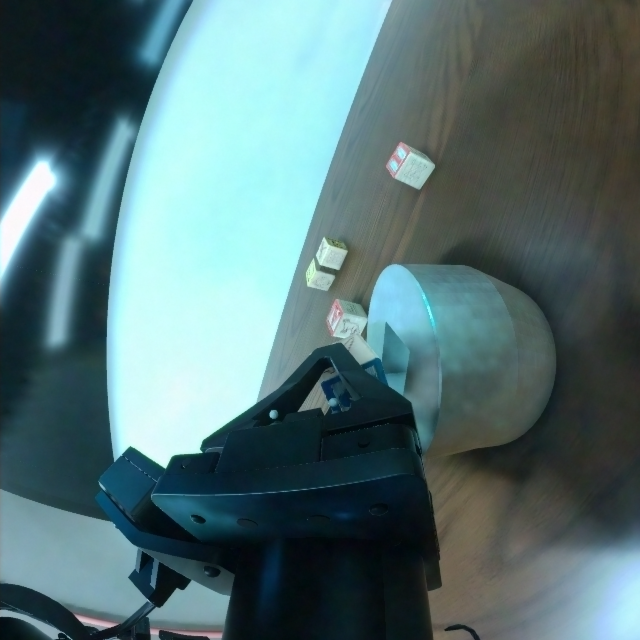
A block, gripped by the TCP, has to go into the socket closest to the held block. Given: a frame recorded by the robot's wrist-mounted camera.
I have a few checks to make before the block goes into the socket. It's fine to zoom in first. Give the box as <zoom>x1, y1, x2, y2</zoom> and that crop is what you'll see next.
<zoom>310, 290, 470, 450</zoom>
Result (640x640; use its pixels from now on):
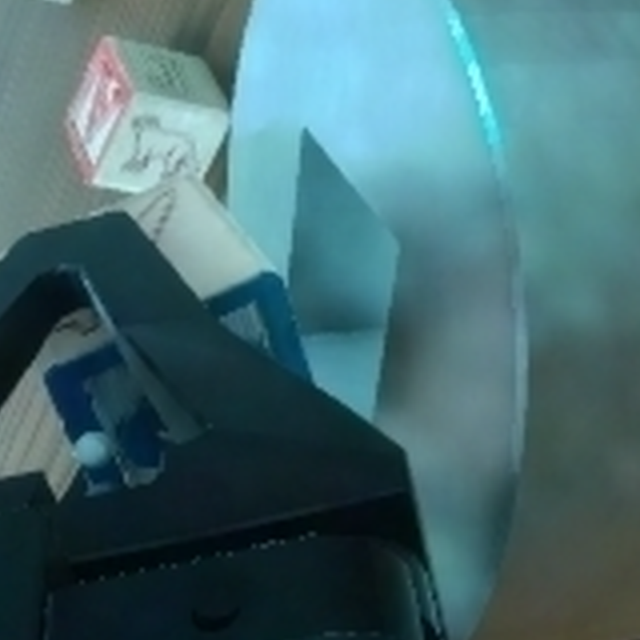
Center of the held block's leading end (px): [265, 306]
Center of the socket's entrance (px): [332, 298]
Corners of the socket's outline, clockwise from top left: [302, 123], [399, 244], [359, 485], [280, 339]
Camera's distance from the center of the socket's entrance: 17.0 cm
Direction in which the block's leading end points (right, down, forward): [0.92, -0.39, 0.07]
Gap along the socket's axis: 9 mm
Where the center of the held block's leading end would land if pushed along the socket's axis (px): [333, 300]
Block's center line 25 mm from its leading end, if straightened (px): [74, 321]
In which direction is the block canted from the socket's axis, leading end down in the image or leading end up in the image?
Up
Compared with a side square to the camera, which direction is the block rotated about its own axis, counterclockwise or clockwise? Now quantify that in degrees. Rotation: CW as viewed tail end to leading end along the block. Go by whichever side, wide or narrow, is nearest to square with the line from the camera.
Clockwise, 35°
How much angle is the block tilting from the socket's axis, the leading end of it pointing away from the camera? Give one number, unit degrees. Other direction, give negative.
-7
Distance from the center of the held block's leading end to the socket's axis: 0 mm
